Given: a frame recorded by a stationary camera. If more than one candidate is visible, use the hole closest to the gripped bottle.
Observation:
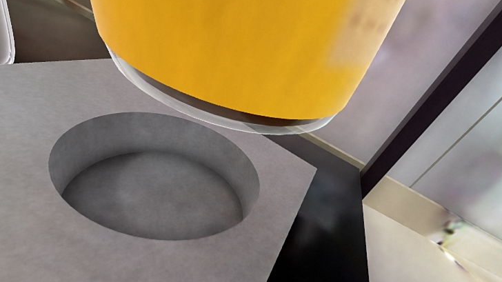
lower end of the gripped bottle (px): (238, 76)
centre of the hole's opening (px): (175, 163)
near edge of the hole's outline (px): (147, 238)
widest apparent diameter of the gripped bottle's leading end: 228 px
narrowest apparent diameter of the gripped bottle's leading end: 90 px
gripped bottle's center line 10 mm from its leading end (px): (246, 30)
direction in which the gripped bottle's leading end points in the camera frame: [-0.32, 0.68, 0.66]
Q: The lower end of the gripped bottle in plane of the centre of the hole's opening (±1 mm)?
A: no
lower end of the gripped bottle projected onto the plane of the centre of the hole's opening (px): (206, 171)
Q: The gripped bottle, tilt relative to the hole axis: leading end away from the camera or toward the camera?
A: away
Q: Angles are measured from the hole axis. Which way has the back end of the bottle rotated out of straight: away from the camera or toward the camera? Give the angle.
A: Toward the camera, 4°
